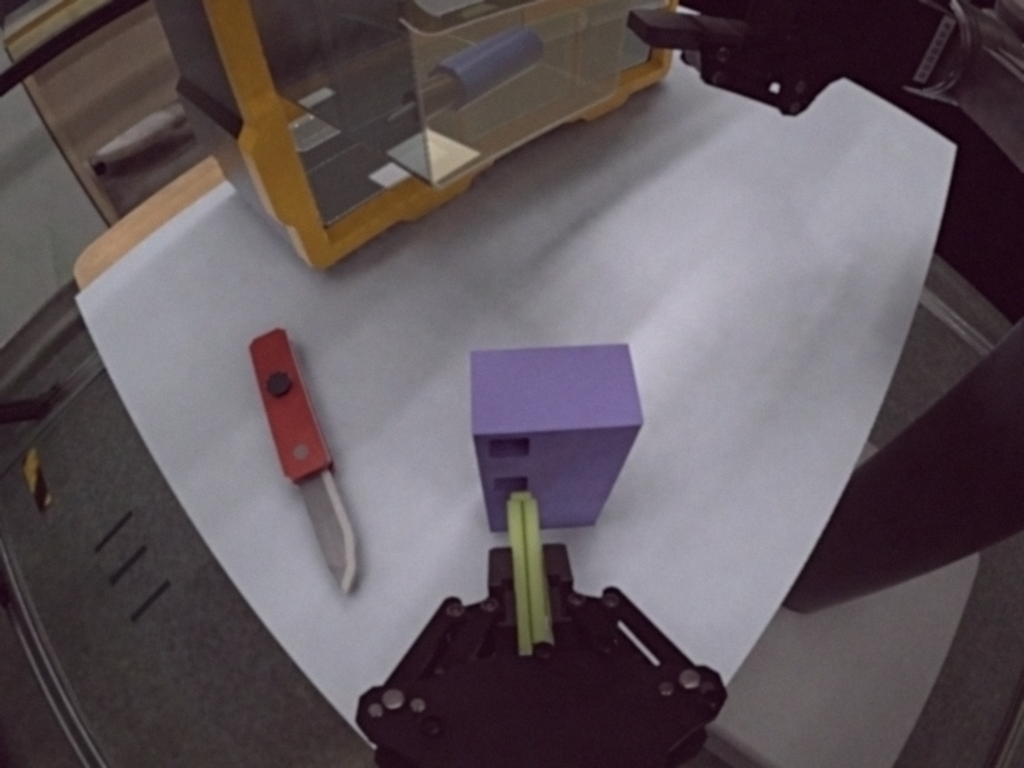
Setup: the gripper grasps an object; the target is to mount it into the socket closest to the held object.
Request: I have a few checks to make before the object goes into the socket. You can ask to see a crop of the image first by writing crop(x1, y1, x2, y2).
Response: crop(440, 420, 640, 620)
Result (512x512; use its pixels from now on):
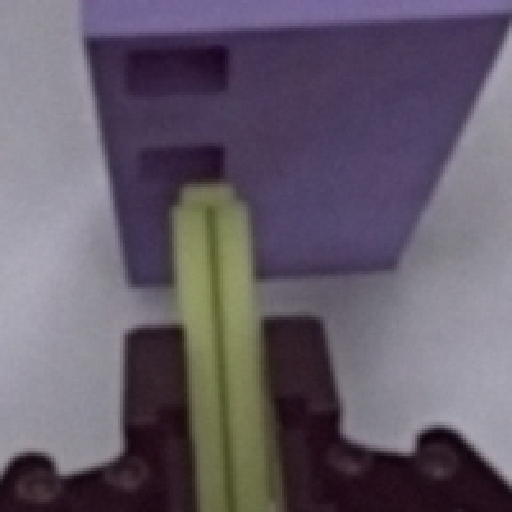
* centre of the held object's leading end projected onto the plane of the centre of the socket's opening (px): [205, 178]
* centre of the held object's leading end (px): [206, 194]
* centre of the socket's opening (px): [180, 164]

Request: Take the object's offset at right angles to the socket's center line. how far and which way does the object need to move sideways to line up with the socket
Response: 3 mm left

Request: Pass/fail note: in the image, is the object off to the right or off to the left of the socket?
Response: Off to the right

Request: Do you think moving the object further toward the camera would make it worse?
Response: No

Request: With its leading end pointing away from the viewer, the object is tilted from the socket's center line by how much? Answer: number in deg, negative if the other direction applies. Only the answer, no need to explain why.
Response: -1.0
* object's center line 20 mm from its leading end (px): [215, 332]
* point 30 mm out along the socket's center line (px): [193, 379]
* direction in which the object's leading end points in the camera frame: [-0.06, -0.87, 0.50]
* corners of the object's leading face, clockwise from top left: [180, 185], [232, 182], [231, 202], [181, 205]

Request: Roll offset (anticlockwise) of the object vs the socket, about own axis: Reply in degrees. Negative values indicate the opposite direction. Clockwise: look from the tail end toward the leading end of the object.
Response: 0.2

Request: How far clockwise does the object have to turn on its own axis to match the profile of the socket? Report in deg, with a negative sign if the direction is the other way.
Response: 0.2
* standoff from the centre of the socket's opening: 2 mm

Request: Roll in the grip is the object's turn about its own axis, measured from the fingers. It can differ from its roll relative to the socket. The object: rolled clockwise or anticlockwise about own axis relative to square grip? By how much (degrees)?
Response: anticlockwise, 0.1°
